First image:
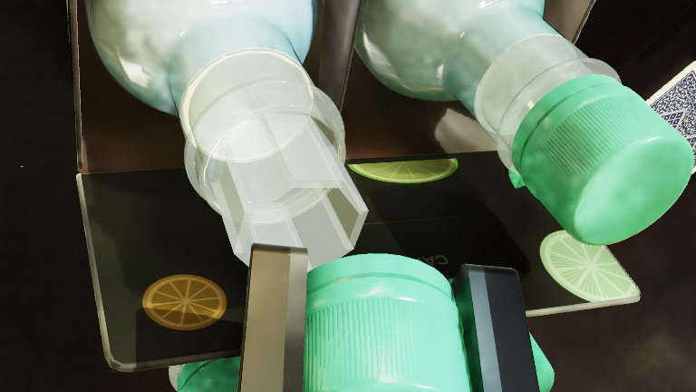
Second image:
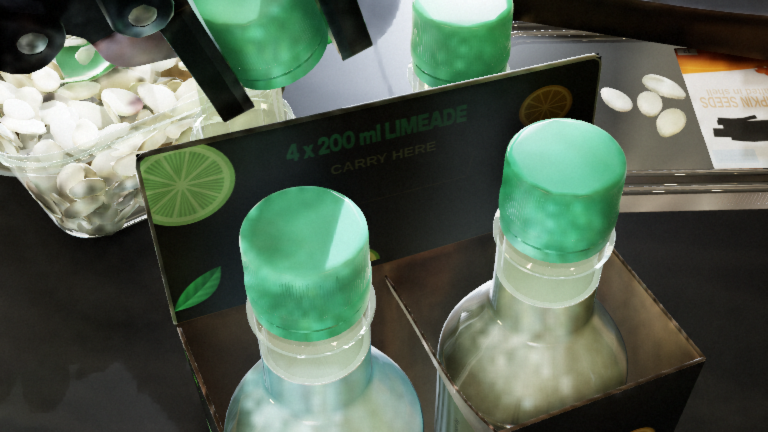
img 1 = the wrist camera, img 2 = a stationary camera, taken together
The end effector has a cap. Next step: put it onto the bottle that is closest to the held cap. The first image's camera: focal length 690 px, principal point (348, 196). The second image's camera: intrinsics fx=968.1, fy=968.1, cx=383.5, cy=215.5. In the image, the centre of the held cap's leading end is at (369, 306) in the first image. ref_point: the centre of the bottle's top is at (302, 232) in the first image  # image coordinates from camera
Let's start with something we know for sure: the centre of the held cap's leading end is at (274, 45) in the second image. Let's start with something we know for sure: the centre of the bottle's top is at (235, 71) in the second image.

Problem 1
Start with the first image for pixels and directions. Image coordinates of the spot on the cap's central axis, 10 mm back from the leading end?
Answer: (374, 368)

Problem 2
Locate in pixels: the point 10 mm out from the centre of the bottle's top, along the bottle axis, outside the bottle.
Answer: (324, 282)

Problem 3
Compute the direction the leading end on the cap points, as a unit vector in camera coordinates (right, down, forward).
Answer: [-0.05, -0.72, 0.69]

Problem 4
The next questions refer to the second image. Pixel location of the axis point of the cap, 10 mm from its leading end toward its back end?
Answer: (259, 15)

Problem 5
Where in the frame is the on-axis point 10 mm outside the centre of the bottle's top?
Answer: (230, 35)

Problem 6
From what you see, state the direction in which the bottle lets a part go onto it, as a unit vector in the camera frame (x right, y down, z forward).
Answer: [0.01, 0.68, 0.73]

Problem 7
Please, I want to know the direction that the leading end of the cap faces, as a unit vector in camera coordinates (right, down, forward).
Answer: [0.22, 0.50, 0.84]

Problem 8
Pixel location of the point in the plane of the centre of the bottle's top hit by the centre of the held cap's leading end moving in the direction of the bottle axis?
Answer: (278, 80)

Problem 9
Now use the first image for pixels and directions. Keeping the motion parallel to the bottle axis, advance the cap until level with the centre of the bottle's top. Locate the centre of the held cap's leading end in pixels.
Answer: (346, 259)

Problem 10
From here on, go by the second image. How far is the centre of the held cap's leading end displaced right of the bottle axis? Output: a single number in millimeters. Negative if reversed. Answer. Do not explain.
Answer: 9.3

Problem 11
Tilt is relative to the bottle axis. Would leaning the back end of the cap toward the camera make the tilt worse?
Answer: Yes

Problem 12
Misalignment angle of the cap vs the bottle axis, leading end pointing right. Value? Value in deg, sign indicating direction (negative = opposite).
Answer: 14

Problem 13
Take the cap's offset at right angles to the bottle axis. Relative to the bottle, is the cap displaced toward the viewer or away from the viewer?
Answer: Toward the viewer

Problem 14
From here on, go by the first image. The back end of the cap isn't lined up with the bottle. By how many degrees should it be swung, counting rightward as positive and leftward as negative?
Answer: +17°

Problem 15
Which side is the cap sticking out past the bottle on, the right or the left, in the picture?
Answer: right

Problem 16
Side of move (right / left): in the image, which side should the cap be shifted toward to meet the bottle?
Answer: Left
